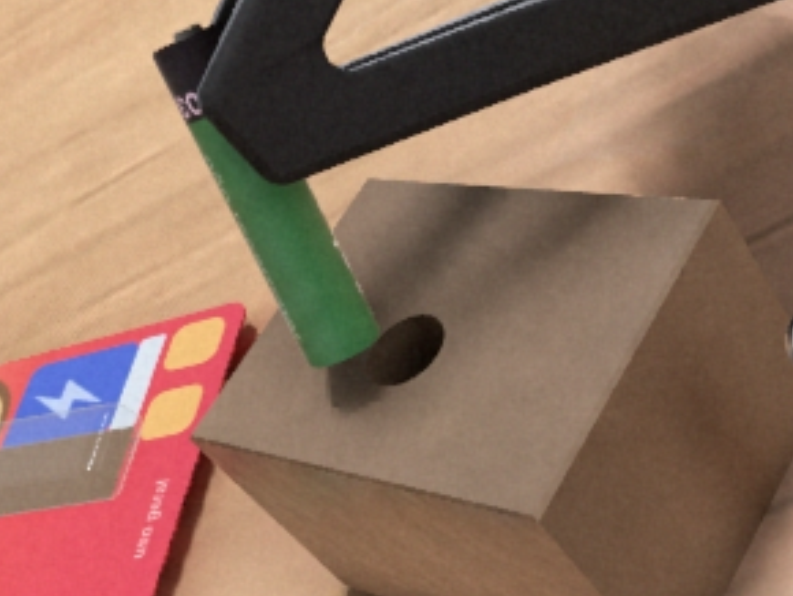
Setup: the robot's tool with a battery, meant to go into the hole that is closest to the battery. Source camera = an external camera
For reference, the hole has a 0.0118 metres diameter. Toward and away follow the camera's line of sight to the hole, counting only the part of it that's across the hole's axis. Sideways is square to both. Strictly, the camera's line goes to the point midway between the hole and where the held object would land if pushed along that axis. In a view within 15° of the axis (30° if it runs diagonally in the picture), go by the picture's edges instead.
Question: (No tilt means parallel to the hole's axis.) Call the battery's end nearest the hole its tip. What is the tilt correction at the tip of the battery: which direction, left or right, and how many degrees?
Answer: Right, 14.5°

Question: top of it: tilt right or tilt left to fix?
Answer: left

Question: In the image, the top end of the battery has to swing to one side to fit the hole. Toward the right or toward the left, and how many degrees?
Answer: Toward the left, 14.5°

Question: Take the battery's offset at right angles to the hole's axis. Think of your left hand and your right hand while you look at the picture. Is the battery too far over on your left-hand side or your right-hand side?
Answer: It's too far over on the left-hand side.

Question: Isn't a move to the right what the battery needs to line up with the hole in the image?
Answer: Yes

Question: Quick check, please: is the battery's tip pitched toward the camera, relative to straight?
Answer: Yes

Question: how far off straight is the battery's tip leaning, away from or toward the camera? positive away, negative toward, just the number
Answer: -22.0°
